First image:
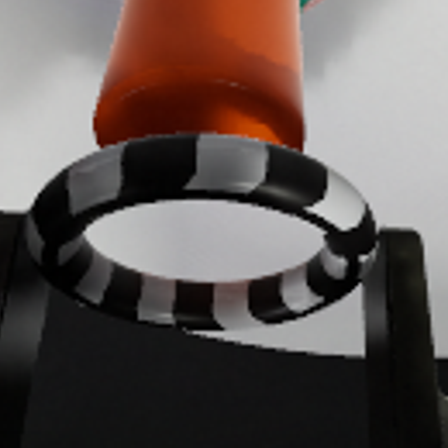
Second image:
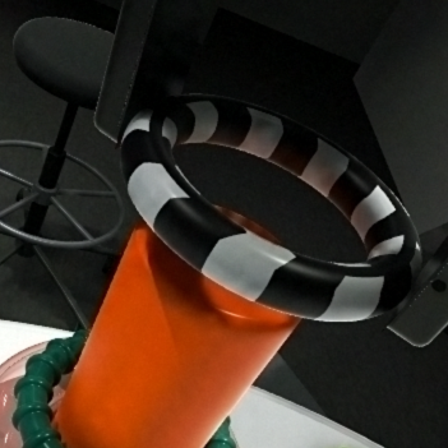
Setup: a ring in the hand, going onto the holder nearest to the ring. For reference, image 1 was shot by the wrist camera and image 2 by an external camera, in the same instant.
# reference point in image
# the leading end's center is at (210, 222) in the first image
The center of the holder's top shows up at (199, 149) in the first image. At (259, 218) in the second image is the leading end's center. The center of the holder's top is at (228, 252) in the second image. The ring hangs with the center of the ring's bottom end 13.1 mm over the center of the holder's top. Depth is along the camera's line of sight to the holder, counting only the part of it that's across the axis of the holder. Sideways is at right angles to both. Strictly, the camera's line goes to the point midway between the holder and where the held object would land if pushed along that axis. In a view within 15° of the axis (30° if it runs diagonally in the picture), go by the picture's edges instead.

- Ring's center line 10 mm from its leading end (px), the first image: (206, 273)
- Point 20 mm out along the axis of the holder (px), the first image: (190, 244)
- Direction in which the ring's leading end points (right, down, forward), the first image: [-0.02, -0.76, 0.64]
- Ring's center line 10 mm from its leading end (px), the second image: (285, 176)
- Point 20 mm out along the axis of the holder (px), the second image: (273, 175)
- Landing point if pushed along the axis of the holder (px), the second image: (230, 268)
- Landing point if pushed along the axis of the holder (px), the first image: (214, 163)

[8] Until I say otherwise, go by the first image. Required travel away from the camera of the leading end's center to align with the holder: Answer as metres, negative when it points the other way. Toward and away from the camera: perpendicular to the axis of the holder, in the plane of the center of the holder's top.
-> -0.004

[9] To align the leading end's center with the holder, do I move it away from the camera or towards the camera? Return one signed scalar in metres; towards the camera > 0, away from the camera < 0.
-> 0.004

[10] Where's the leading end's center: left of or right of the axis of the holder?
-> Right
